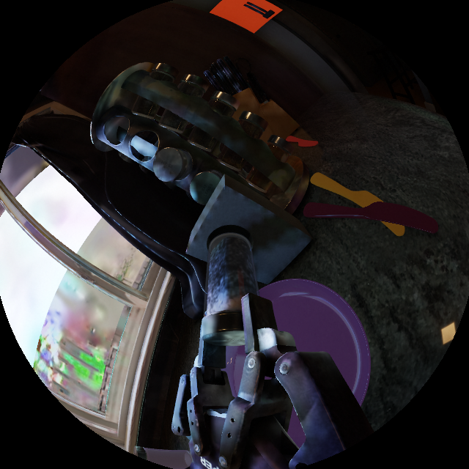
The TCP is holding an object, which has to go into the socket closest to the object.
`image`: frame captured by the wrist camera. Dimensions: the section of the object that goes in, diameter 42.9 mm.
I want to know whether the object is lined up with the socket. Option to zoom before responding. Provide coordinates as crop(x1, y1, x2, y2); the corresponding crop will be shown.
crop(130, 190, 310, 370)
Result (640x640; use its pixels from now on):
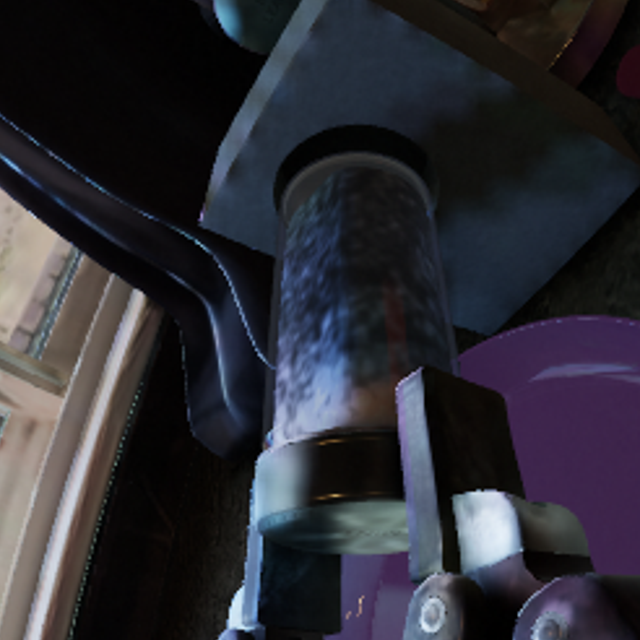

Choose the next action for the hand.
Tilt the object's rear end 6° nearer to the camera, pivoting on its leading end. Then slide it straight in.

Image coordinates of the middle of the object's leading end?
[356, 205]

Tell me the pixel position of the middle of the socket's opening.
[356, 196]

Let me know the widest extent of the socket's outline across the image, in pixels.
166

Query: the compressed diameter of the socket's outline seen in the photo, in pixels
132

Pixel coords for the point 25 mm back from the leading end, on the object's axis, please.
[358, 272]

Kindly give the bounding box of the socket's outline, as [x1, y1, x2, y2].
[273, 124, 438, 257]

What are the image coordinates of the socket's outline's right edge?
[439, 190]

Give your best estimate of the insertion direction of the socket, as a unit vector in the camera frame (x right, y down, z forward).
[-0.06, -0.55, 0.83]

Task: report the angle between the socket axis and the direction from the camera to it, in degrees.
37

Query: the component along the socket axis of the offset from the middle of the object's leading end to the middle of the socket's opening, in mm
4

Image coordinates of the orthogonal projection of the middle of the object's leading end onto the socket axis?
[357, 205]

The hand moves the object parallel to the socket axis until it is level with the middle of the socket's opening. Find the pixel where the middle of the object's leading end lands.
[355, 196]
